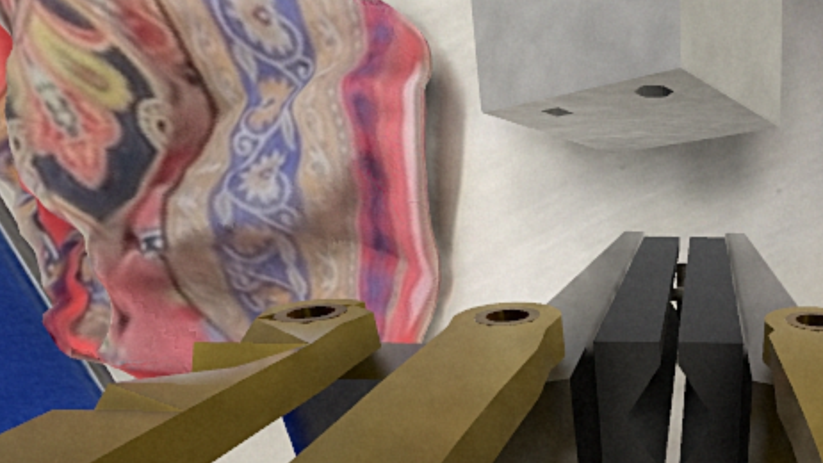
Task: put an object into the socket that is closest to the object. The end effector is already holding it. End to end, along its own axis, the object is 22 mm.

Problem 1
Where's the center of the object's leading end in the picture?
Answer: (683, 263)

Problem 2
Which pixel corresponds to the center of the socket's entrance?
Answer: (653, 91)

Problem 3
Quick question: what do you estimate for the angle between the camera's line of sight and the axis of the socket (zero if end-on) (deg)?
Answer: 73°

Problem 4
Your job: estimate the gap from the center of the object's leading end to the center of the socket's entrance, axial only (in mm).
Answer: 34.7 mm

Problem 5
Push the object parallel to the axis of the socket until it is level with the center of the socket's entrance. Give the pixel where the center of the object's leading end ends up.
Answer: (679, 88)
